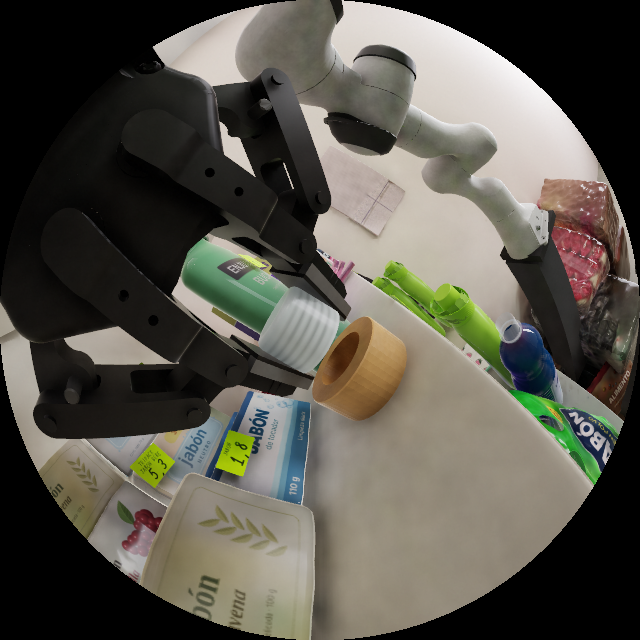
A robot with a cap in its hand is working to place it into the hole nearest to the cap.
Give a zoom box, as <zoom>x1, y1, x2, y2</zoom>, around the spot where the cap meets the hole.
<zoom>270, 250, 470, 450</zoom>
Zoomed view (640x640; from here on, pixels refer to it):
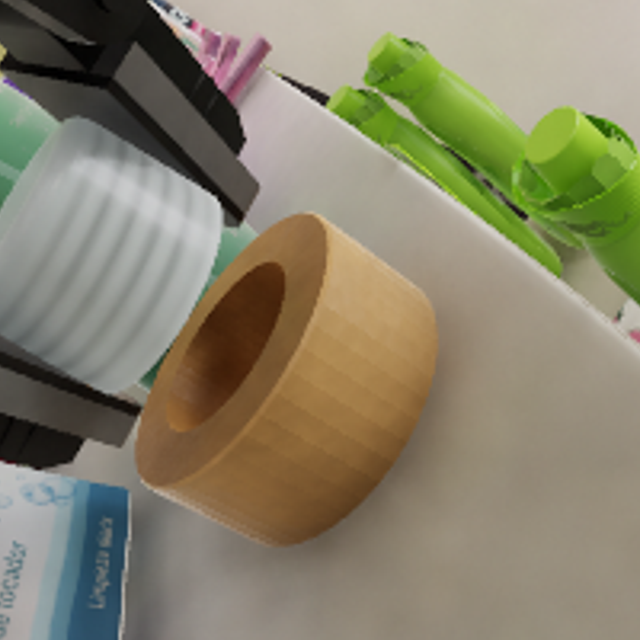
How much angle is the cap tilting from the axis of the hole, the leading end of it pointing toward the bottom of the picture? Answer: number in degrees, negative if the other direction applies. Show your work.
Leading end at (155, 292)
20 mm back along its center line: (26, 217)
If it were straight, that would be at (29, 211)
The difference has a component of 7.4 px toward the bottom of the picture
At about 7.75 px/mm, that's 7.4 / 7.75 = 1.0 mm
Its back end leans asin(1.0 / 20) = 3° that way, so its leading end points toward the top of the picture
=> -3
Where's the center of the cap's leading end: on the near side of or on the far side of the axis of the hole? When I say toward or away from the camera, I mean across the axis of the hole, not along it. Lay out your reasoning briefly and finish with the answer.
Leading end at (155, 292), hole at (223, 344)
Gap along the axis ≈ 17.0 mm
Pushed straight in, it lands at (254, 355)
Its miss has a component of 32.5 px to the near side
Scale that way ≈ 2.36 px/mm
Offset = 32.5 / 2.36 = 13.8 mm
=> near side
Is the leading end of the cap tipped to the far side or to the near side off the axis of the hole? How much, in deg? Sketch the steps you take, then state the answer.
If it were straight, the cap would be seen about 77° from end-on
It's seen about 71° from end-on
Its back end leans 77 - 71 = 6° to the near side, so its leading end points to the far side
=> far side, 6°
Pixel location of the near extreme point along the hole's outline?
(255, 365)
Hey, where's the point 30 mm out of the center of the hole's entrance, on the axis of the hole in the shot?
(63, 242)
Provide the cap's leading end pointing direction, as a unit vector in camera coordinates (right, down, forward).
[0.82, 0.50, 0.28]
